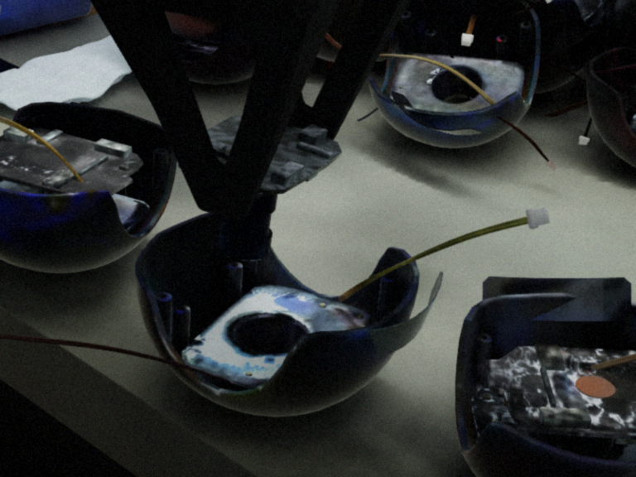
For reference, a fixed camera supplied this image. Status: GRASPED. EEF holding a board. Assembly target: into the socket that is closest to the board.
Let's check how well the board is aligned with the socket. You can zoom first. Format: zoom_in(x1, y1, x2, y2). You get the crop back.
zoom_in(160, 170, 370, 380)
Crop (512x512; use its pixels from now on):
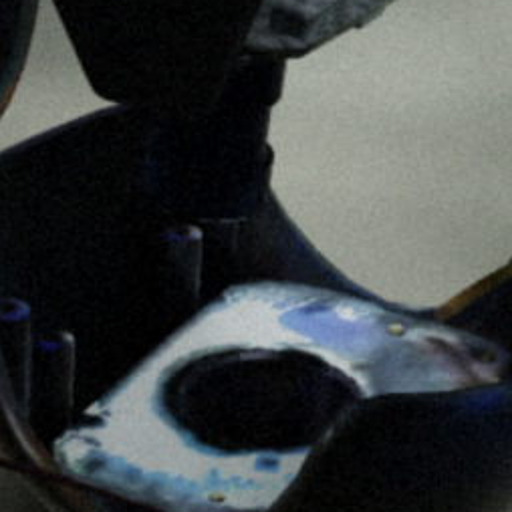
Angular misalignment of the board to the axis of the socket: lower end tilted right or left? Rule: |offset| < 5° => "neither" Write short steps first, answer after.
Lower end at (204, 193)
10 mm back along its center line: (213, 122)
If it were straight, that would be at (208, 121)
The difference has a component of 5.0 px right
At about 8.07 px/mm, that's 5.0 / 8.07 = 0.6 mm
Its rear end leans asin(0.6 / 10) = 3° that way, so its lower end points left
So: neither
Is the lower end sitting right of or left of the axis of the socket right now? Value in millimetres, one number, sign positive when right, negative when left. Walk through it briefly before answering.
Lower end at (204, 193), socket at (273, 397)
Gap along the axis ≈ 27.2 mm
Pushed straight in, it lands at (191, 379)
Its miss has a component of 82.7 px left
Scale that way ≈ 7.77 px/mm
Offset = 82.7 / 7.77 = 10.6 mm
So: -10.6
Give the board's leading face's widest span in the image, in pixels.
128 px
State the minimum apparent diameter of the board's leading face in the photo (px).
59 px
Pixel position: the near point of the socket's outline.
(270, 446)
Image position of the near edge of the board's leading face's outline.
(201, 223)
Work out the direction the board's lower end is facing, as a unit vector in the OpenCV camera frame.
[-0.15, 0.88, 0.45]
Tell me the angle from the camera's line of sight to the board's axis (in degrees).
62°
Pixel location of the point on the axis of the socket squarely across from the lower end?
(288, 210)
